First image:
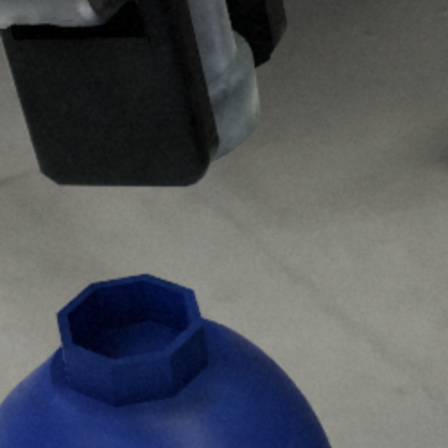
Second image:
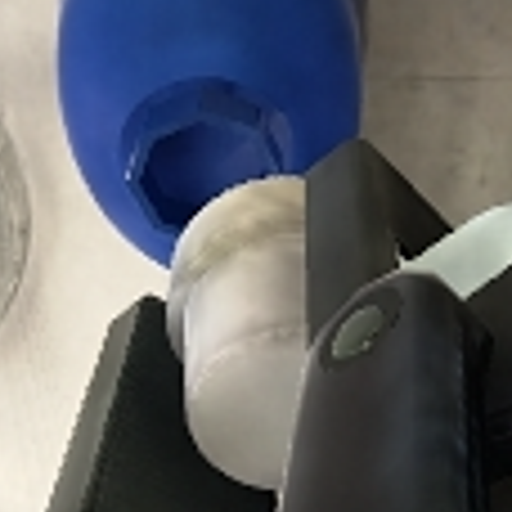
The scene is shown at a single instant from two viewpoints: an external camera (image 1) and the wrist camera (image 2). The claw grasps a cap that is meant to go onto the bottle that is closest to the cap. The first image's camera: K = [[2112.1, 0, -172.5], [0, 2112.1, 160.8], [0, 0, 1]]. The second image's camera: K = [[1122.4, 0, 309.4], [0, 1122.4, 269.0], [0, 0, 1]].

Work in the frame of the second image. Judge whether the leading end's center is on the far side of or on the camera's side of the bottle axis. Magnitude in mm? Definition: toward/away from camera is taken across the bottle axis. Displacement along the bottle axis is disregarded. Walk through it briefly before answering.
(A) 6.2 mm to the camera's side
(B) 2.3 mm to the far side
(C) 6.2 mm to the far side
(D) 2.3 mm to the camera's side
The second image: leading end at [287, 276], bottle at [204, 181]
The first image: leading end at [162, 125], bottle at [128, 318]
Let g be the gap along the axis, d the offset away from the second image's camera, and s the offset to the right in the second image
s ≈ 9.7 mm
In the second image it looks 9.5 mm out along the axis: 0.49 g + 0.87 d - 0.06 s = 9.5
In the first image it looks 23.3 mm out along the axis: 0.8 g - 0.56 d + 0.23 s = 23.3
Solving: g = 24.7 mm, d = -2.3 mm
Final answer: D
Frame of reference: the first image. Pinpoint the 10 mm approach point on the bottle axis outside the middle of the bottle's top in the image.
[118, 256]
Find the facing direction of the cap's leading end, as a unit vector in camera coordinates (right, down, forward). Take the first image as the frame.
[0.21, 0.84, 0.51]
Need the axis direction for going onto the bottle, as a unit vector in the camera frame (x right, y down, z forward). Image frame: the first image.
[0.20, 0.83, 0.52]
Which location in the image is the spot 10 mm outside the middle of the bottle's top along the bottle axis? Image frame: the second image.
[201, 222]
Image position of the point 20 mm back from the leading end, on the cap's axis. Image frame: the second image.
[291, 394]
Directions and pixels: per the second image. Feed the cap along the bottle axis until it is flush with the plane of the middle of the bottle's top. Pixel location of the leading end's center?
[281, 166]
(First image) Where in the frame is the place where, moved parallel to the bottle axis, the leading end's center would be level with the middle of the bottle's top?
[185, 282]
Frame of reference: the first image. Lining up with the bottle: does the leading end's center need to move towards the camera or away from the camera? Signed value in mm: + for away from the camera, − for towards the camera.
-5.9
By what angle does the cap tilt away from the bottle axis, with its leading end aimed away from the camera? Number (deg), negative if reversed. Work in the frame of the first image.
-1
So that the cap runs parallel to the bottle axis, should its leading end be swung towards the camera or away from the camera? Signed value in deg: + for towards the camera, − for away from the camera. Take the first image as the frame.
-1
